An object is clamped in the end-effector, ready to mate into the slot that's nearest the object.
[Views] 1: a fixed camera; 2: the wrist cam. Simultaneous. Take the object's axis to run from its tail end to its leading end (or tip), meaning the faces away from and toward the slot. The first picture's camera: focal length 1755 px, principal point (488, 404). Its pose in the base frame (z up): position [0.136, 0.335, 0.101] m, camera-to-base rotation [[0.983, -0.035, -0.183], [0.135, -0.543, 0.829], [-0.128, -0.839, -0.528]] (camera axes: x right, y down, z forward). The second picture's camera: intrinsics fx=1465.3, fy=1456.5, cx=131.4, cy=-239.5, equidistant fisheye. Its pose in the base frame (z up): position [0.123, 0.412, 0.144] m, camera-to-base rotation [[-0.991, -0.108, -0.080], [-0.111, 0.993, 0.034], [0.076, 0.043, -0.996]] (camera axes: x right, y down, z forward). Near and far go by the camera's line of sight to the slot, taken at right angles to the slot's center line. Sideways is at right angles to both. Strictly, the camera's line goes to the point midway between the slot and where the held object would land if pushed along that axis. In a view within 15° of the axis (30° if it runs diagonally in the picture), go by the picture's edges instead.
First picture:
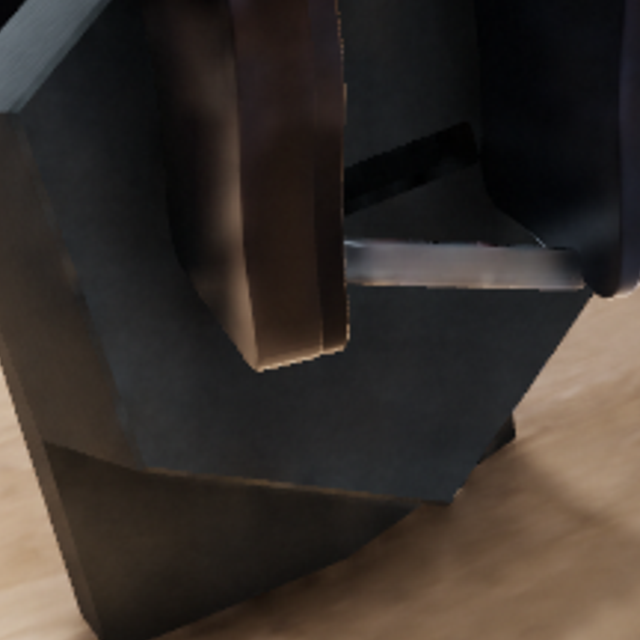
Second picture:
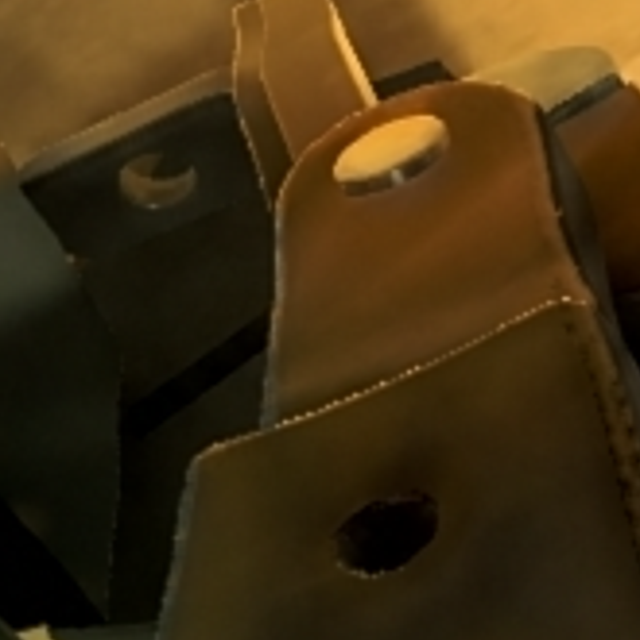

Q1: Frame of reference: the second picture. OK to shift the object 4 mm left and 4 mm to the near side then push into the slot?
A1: Not yet. Twist the object 22 degrees counterclockwise, as seen from its tail end. Then make that move, and guide it straight in.
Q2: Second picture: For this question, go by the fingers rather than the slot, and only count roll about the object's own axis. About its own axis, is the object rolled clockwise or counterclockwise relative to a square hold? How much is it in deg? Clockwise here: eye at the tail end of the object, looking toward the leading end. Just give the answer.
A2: 13 degrees clockwise
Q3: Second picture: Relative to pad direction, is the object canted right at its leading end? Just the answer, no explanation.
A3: yes
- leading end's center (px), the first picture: (401, 259)
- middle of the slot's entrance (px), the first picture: (353, 188)
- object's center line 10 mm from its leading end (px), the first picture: (475, 266)
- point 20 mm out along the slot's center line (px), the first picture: (492, 186)
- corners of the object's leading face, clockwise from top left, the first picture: (271, 233), (521, 244), (519, 282), (270, 275)
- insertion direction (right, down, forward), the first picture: [-0.55, -0.09, 0.83]
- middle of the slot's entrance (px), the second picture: (256, 336)
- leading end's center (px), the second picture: (198, 207)
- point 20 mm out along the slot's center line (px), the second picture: (97, 184)
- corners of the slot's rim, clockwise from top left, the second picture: (125, 410), (375, 226), (393, 253), (136, 440)
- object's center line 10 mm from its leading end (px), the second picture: (118, 124)
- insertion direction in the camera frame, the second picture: [0.58, 0.72, 0.37]
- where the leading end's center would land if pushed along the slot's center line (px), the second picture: (270, 277)
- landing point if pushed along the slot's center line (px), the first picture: (338, 256)
